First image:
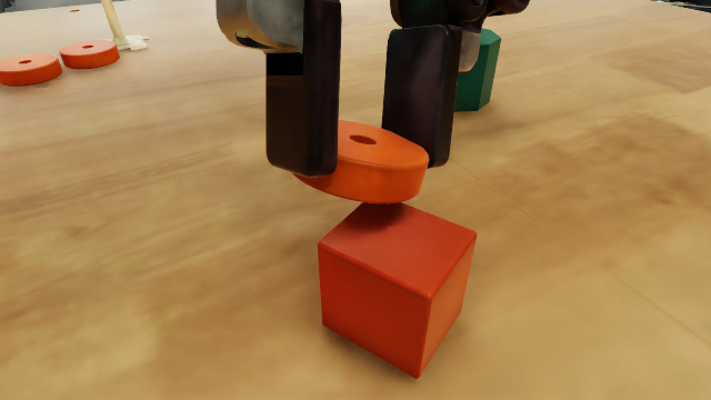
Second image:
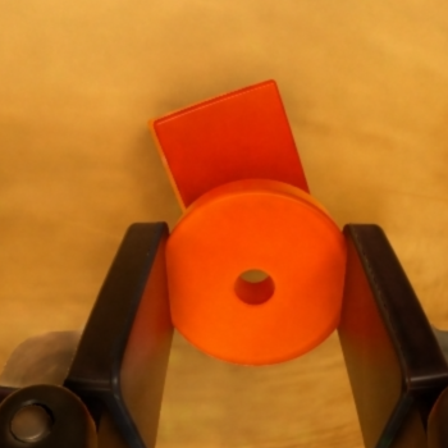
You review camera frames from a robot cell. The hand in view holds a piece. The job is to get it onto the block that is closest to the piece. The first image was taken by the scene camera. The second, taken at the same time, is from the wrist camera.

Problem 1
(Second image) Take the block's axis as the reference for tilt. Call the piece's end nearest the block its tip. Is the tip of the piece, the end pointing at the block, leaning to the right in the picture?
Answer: Yes

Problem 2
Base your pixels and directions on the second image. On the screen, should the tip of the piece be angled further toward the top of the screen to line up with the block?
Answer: No

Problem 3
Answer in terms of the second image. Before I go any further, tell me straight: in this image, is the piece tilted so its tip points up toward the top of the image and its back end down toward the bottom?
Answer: Yes

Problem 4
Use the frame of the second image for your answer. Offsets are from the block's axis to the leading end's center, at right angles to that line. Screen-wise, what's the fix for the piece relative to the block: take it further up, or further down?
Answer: Take it further up on the screen.

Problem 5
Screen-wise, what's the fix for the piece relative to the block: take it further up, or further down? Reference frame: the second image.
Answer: Take it further up on the screen.

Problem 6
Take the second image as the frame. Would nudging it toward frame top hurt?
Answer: No
